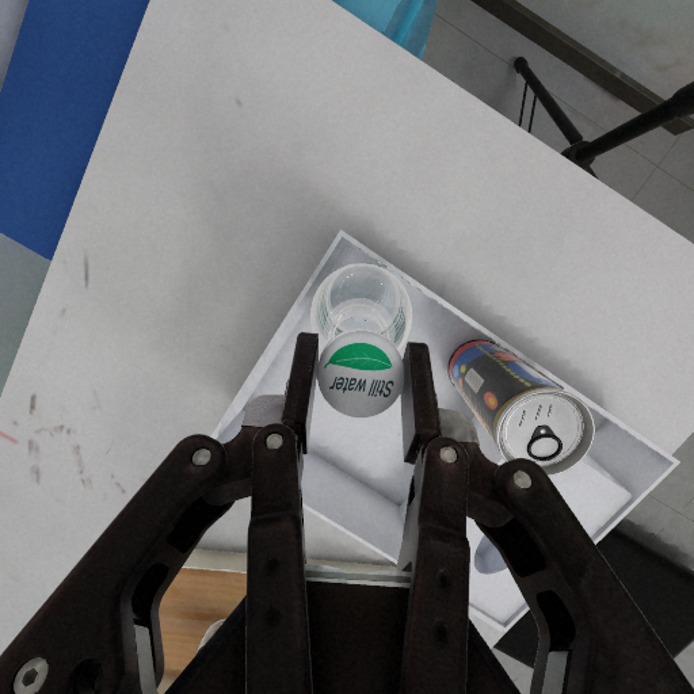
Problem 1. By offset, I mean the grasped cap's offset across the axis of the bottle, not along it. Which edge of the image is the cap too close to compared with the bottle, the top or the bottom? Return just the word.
bottom

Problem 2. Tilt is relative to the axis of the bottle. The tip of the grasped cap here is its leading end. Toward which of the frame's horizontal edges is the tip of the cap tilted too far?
Toward the bottom edge

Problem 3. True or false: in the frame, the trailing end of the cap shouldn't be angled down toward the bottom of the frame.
False
